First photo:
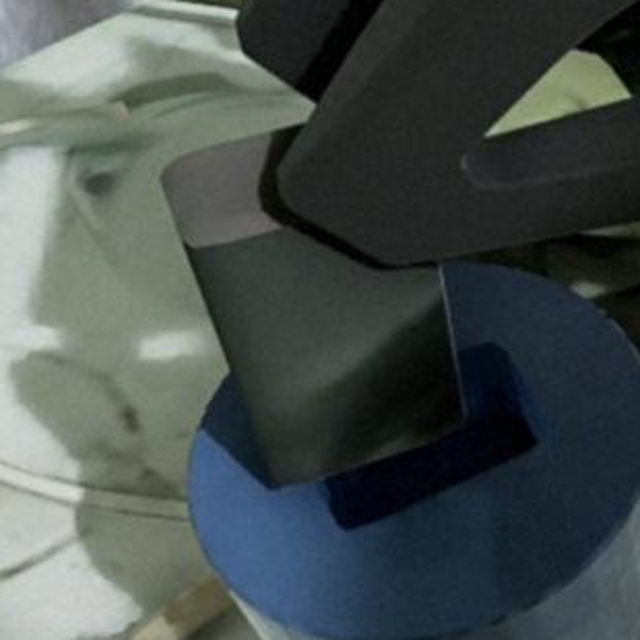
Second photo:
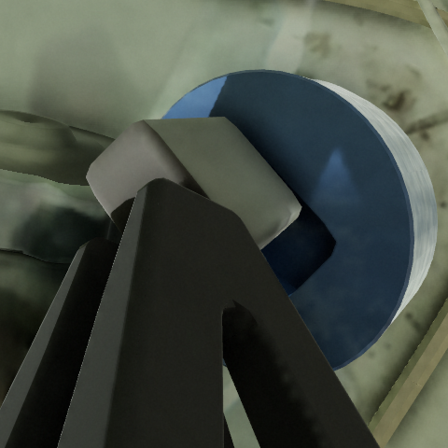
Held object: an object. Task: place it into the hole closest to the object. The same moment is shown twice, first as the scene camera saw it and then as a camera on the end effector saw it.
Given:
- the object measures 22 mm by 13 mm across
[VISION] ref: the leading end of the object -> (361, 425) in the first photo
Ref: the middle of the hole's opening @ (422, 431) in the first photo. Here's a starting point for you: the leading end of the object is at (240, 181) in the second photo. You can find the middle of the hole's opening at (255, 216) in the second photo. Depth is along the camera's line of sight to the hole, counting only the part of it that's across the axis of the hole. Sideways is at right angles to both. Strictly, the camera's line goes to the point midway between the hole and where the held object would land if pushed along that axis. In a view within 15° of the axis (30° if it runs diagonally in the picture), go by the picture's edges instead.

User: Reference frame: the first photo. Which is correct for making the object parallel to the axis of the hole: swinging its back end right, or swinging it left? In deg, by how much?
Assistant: left, 6°

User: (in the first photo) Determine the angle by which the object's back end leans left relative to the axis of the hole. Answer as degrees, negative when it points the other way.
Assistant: -6

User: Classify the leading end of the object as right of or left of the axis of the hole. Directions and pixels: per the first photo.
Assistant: left

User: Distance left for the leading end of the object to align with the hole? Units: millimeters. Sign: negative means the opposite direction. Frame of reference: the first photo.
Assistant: -6.0

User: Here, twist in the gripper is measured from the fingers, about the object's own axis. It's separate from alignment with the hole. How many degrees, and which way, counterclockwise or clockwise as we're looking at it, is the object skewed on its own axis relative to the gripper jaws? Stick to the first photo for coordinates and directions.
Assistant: 10 degrees counterclockwise

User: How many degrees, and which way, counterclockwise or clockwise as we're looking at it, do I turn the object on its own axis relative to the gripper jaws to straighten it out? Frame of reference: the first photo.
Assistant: 10 degrees clockwise

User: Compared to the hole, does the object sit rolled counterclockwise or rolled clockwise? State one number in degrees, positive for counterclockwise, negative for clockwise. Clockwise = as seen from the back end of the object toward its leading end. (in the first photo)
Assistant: -3

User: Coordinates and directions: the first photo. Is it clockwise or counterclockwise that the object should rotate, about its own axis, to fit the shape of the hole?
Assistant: counterclockwise

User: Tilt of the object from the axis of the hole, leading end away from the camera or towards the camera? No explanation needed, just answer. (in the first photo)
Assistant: towards

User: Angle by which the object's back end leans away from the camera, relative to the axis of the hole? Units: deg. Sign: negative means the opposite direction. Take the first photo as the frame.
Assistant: 2
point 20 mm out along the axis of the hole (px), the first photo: (378, 315)
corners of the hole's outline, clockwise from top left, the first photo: (286, 427), (496, 334), (560, 435), (338, 539)
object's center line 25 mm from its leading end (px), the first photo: (316, 260)
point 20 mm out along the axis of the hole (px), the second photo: (207, 228)
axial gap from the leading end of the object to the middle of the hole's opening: 1.9 mm
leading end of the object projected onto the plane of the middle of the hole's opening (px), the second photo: (244, 181)
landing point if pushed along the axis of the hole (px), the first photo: (365, 435)
